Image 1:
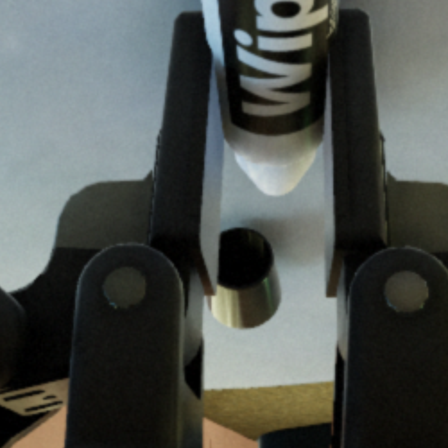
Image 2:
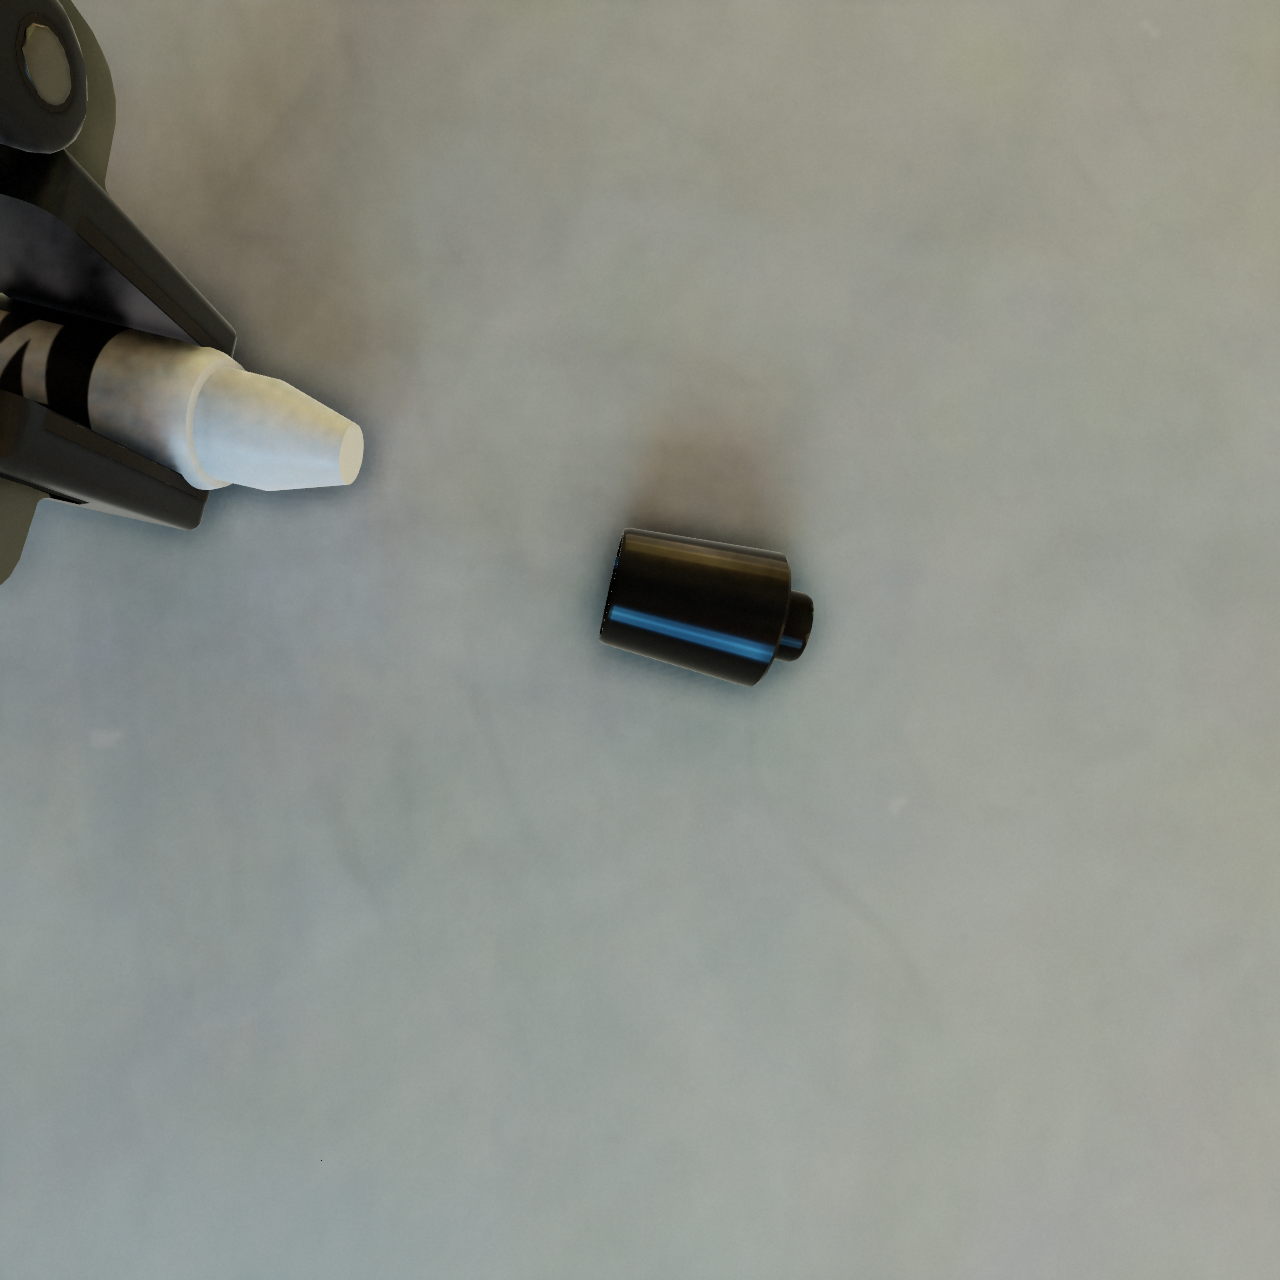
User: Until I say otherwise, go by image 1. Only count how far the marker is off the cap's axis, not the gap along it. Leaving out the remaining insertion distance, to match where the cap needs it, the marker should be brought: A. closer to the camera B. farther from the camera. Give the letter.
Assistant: B
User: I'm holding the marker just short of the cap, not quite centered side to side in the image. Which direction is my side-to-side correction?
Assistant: Leftward.
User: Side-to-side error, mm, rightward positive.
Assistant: 8.8 mm
